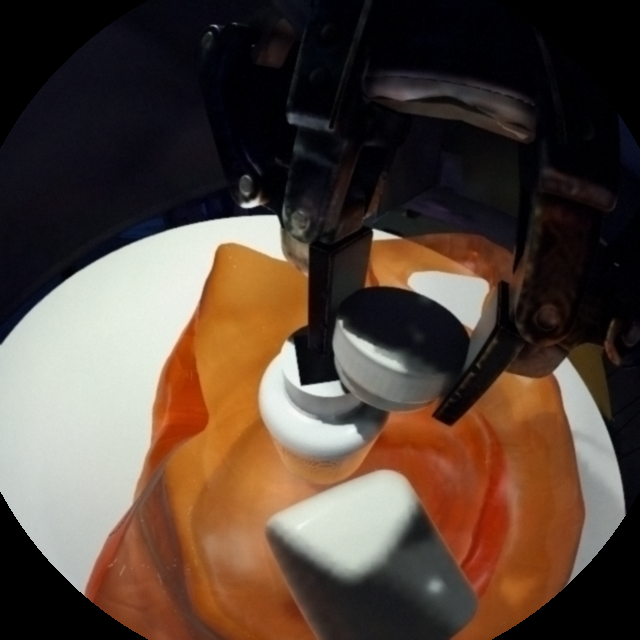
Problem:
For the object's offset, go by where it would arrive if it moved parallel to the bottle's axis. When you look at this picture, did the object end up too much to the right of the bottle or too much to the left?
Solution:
right

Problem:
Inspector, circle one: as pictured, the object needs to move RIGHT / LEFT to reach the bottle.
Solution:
Left

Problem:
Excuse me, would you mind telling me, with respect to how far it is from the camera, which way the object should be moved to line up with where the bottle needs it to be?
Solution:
Farther from the camera

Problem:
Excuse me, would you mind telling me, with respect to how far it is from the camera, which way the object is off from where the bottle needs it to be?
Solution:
Too near the camera

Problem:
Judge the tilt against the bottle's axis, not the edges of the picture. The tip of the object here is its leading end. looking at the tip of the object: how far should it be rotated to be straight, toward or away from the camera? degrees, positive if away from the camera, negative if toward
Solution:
+8°

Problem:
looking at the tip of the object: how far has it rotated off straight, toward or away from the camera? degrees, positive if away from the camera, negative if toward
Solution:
-8°

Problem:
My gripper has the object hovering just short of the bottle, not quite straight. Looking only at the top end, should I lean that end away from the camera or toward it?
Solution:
Toward the camera.

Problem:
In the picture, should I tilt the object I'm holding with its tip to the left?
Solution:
No
